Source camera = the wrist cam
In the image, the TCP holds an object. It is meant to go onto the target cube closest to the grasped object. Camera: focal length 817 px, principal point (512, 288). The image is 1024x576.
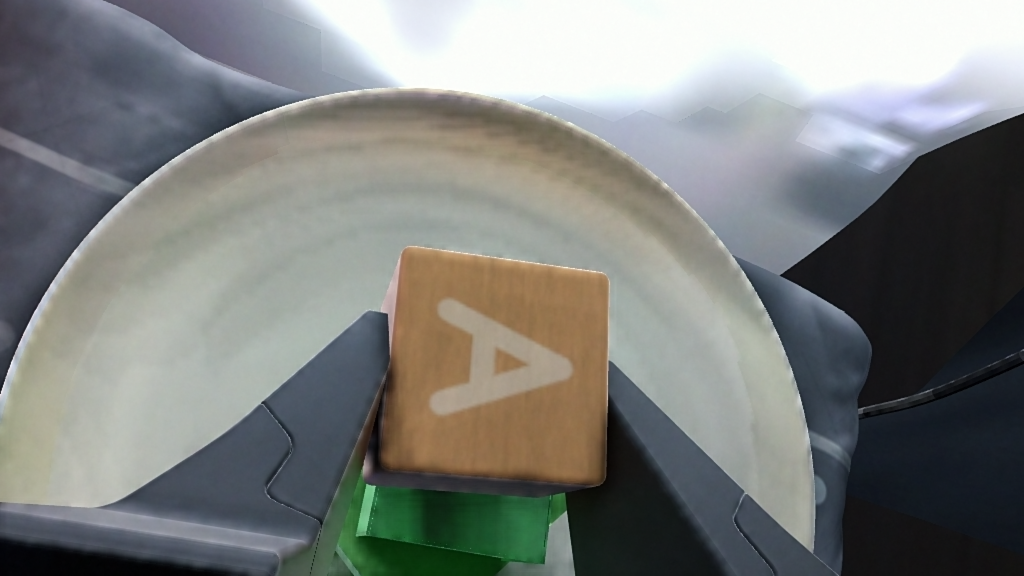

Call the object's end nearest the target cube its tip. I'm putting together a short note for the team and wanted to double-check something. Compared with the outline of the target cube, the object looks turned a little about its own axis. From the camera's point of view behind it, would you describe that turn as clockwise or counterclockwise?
Counterclockwise
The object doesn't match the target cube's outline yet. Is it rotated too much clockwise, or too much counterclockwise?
It's rotated too much counterclockwise.
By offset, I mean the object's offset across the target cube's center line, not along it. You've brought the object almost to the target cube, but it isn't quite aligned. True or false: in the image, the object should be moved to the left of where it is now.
False
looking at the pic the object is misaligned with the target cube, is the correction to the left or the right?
to the right
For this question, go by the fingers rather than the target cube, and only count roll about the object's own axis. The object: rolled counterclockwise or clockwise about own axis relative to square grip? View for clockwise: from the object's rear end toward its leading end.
counterclockwise
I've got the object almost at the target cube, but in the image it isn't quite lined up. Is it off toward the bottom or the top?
top
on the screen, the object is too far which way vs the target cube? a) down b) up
b
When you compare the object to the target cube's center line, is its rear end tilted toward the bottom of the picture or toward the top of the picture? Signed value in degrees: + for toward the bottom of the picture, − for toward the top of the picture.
-0.3
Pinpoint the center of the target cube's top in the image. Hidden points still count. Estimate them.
(472, 457)
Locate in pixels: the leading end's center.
(461, 400)
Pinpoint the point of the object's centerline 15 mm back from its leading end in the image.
(481, 382)
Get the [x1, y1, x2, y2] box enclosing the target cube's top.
[364, 352, 568, 565]
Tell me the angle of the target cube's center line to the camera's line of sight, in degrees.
12.8°
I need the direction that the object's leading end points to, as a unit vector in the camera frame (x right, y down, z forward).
[-0.25, 0.29, 0.92]
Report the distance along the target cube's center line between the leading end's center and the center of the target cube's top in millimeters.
Can't tell exactly when looking along the axis: probably 0 to 13 mm. A side view would settle it.
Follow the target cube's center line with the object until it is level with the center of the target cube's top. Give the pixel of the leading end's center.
(449, 410)
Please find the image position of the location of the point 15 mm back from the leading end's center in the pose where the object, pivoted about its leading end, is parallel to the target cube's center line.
(481, 383)
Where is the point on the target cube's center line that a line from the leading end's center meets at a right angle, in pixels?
(486, 450)
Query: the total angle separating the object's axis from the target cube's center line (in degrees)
0.3°
